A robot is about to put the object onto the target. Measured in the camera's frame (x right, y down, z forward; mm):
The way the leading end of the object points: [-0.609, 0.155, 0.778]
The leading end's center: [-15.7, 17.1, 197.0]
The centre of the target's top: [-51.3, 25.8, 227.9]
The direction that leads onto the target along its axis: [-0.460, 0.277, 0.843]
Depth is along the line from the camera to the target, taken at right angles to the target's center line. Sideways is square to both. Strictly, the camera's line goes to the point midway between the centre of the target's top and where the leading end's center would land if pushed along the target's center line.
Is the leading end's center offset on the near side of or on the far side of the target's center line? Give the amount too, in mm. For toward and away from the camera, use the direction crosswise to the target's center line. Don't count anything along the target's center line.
Far side, 13.1 mm

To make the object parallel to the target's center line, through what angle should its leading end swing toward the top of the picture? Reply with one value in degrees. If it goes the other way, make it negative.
-10

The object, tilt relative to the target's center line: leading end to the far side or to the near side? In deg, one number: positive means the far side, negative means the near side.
-5

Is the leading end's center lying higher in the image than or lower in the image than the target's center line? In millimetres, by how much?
Lower, 10.8 mm
